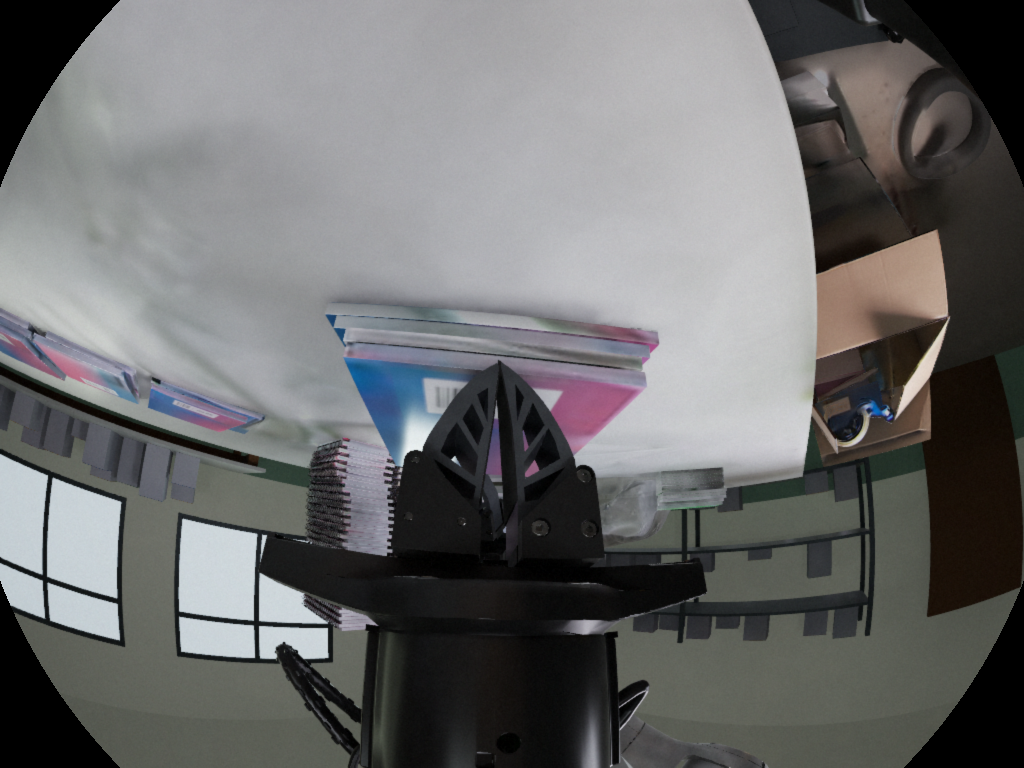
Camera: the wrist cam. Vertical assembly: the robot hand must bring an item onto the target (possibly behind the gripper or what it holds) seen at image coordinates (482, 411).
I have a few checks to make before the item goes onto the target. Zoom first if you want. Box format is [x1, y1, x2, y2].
[230, 90, 830, 690]
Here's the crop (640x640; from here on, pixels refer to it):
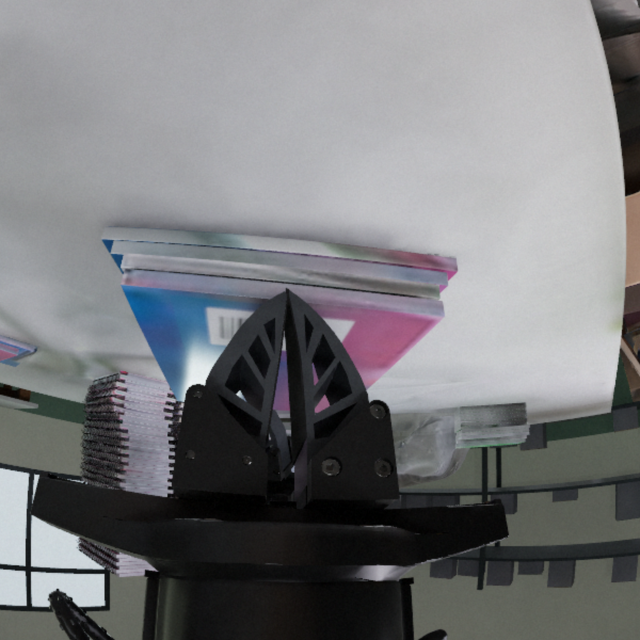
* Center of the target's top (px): [269, 342]
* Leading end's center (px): [269, 362]
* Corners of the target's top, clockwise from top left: [119, 266], [441, 298], [345, 379], [179, 365]
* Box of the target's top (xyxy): [119, 266, 441, 379]
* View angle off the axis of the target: 73°
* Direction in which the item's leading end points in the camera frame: [0.03, -0.89, 0.45]
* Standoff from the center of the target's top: 16.2 mm
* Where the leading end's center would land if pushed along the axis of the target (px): [271, 338]
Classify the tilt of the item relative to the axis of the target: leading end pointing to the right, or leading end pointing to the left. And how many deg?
1° left
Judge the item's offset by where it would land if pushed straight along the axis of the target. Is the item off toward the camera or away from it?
toward
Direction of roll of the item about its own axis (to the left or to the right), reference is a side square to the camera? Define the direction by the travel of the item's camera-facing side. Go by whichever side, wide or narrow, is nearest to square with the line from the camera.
Right
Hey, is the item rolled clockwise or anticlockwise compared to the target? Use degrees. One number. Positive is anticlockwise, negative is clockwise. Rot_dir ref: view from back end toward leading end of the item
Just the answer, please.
-1
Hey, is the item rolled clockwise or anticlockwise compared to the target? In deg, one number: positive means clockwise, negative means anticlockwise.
1
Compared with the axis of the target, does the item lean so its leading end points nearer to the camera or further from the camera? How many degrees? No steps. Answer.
6° further
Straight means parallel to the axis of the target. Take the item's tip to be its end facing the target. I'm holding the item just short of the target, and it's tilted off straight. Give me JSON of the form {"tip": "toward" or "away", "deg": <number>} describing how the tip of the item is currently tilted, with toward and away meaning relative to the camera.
{"tip": "away", "deg": 6}
